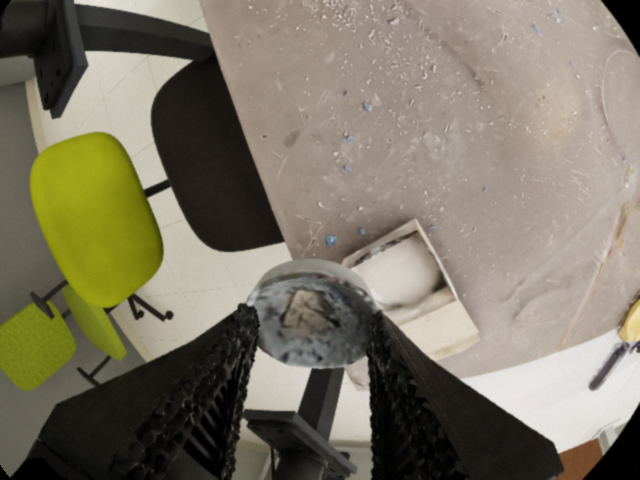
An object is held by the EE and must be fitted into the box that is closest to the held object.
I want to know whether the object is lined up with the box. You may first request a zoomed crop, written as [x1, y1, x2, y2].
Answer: [120, 60, 480, 420]
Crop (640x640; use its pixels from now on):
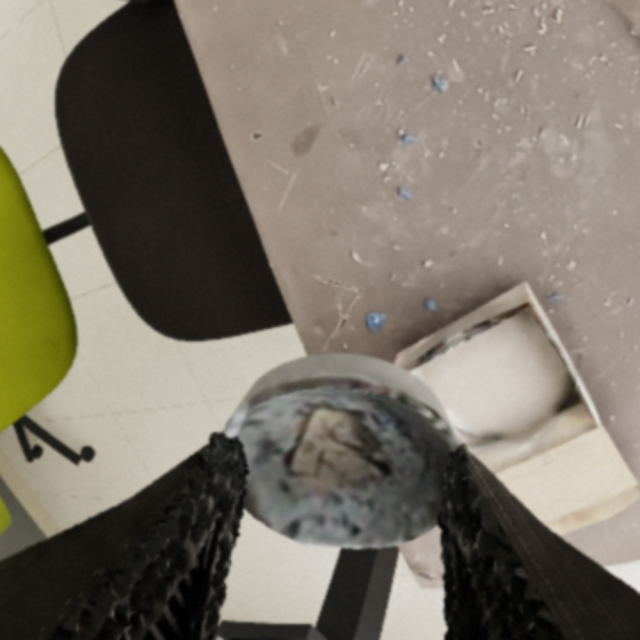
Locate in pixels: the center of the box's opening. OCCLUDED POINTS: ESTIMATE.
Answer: (499, 406)
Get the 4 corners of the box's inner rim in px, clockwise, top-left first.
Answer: (390, 381), (530, 306), (599, 428), (471, 483)
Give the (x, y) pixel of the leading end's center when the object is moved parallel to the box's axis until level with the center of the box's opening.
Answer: (379, 347)
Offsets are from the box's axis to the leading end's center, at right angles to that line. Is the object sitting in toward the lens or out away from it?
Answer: in
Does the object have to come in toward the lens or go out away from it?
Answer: out
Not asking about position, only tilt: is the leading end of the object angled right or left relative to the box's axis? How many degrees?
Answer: Left, 11°
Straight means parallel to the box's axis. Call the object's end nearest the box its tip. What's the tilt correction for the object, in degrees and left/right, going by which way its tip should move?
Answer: 11° right
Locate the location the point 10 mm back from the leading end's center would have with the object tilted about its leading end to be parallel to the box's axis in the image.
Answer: (331, 470)
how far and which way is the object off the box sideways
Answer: 39.9 mm left
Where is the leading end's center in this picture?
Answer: (342, 441)
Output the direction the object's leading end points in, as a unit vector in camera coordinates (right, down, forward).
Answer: [0.04, -0.44, 0.90]
